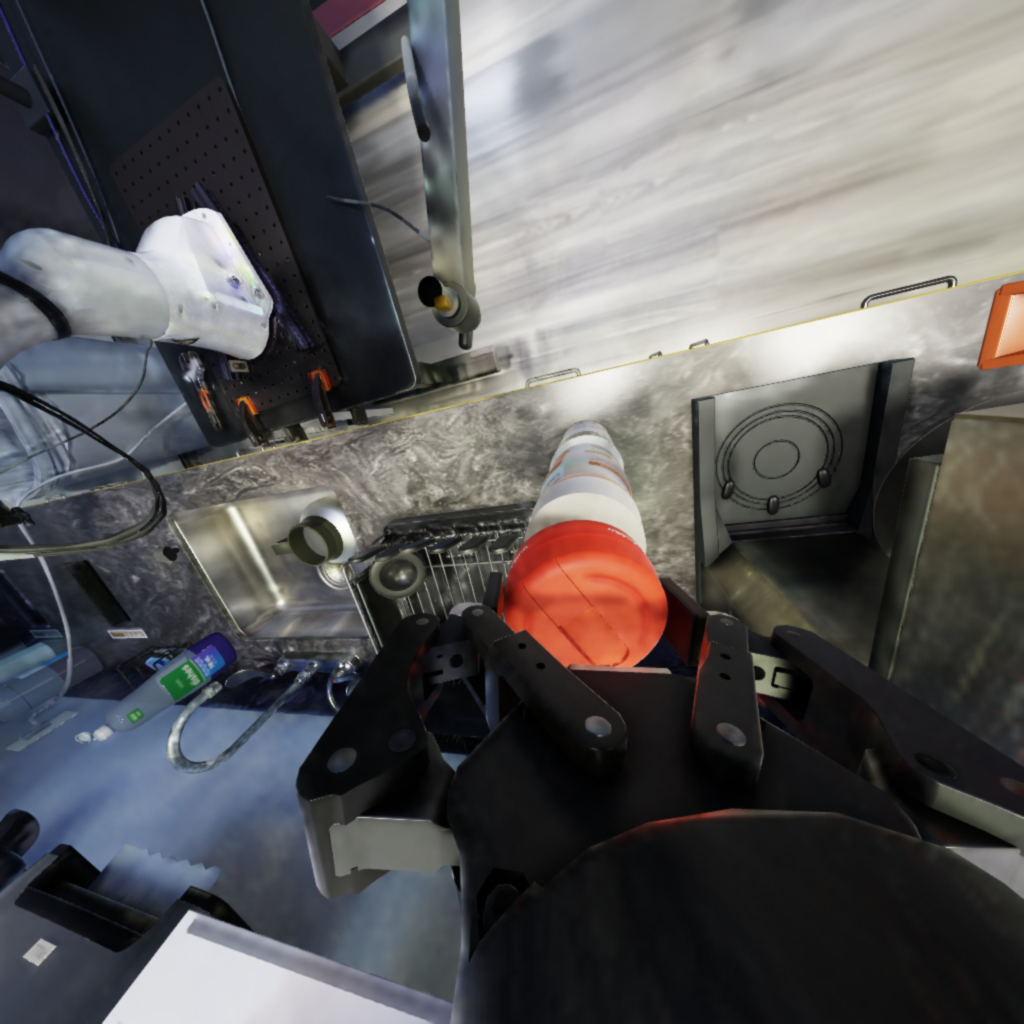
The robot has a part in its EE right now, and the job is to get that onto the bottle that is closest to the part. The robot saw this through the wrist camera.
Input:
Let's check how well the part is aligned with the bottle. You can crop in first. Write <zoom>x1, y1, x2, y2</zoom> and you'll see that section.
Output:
<zoom>410, 400, 690, 680</zoom>
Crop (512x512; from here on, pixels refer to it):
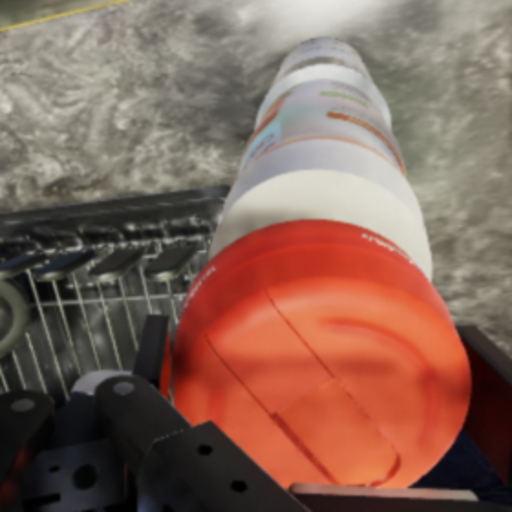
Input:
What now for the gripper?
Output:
Swing the part's tail end 10° to the left and 3° nearer to the camera, pivoting on its leading end. Move the part 3 mm to the right and 13 mm nearer to the camera. Then guide it straight on.
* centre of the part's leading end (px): (302, 335)
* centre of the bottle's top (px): (314, 277)
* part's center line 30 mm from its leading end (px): (321, 412)
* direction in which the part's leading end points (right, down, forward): [0.03, -0.41, 0.91]
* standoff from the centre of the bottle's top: 12 mm
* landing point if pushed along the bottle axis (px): (303, 313)
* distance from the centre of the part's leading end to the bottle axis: 13 mm
